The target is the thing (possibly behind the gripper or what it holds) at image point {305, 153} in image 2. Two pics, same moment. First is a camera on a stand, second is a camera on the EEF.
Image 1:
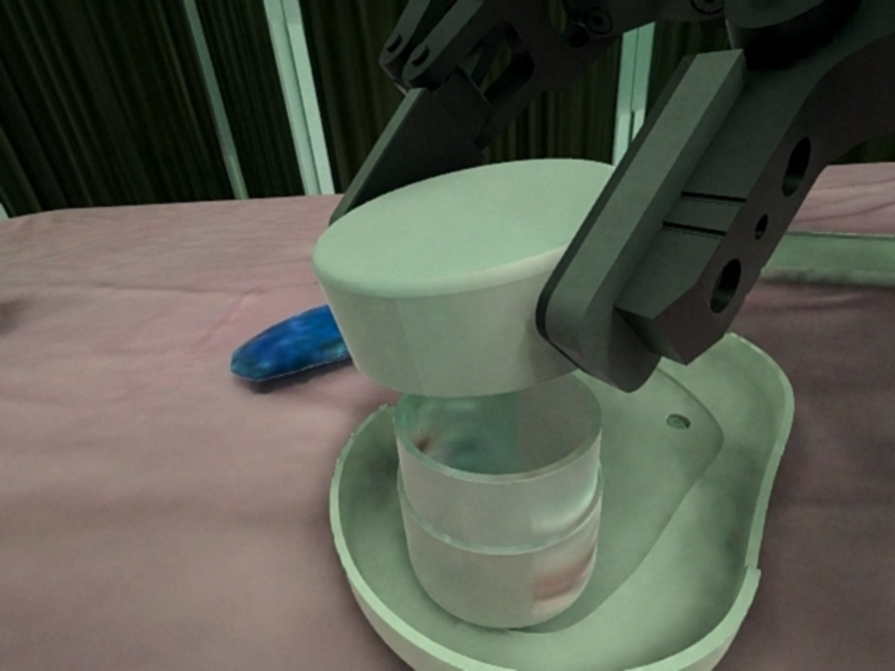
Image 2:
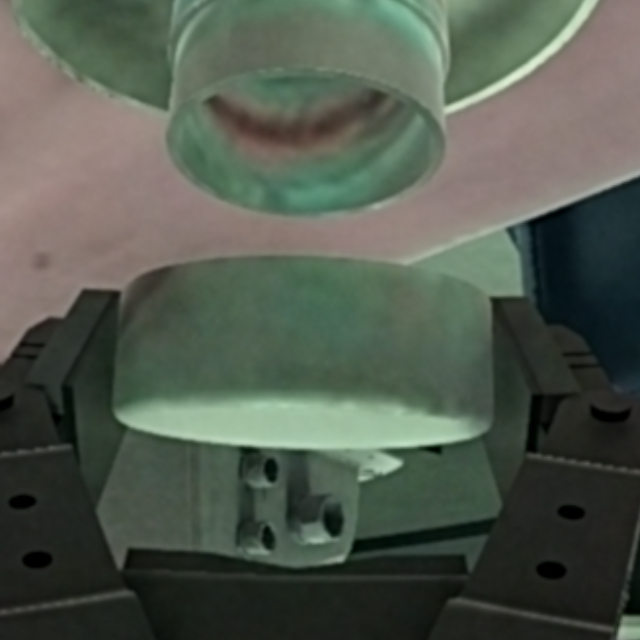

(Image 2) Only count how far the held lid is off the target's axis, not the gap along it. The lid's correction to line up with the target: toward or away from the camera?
Toward
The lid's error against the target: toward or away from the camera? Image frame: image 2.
Away
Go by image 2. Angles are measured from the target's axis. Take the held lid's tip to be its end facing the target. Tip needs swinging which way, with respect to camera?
Away from the camera.
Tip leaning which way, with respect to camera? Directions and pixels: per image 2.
Toward the camera.
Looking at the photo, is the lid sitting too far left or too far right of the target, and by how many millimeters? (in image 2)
Too far right, 0.7 mm
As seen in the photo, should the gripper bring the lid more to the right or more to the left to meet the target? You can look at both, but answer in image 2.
It should bring it more to the left.
